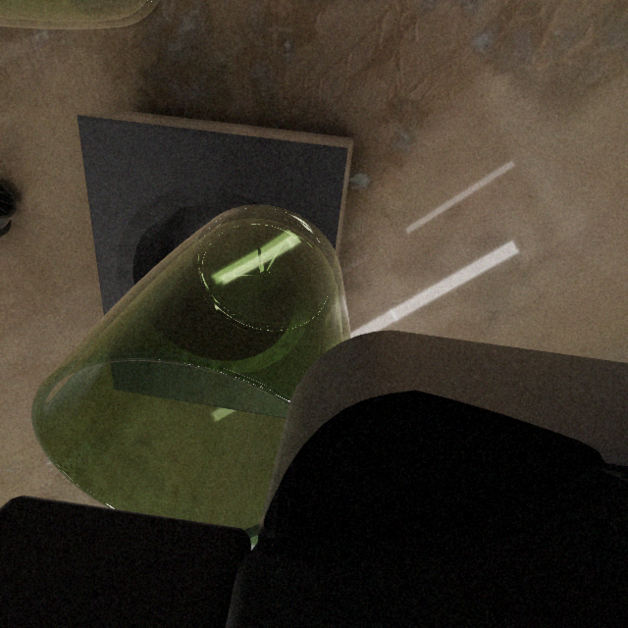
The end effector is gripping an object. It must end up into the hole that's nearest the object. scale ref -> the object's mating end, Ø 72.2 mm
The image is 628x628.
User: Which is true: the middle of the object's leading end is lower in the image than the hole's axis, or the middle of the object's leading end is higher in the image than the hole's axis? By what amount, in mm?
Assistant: higher, 14.2 mm
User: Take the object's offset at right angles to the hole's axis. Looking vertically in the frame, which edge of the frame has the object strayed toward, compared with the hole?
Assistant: The top edge
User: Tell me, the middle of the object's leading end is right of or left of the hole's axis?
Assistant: right
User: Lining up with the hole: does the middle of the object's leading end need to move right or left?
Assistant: left
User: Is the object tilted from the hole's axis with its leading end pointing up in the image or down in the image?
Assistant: up
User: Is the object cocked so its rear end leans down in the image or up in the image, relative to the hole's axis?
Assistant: down
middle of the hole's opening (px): [213, 289]
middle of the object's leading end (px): [267, 272]
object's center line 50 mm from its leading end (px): [235, 356]
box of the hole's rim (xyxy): [133, 205, 295, 360]
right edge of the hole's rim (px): [296, 294]
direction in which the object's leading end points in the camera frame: [0.13, -0.62, 0.77]
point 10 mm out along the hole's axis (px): [205, 298]
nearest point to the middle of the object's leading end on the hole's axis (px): [204, 299]
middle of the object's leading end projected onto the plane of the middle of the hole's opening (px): [273, 263]
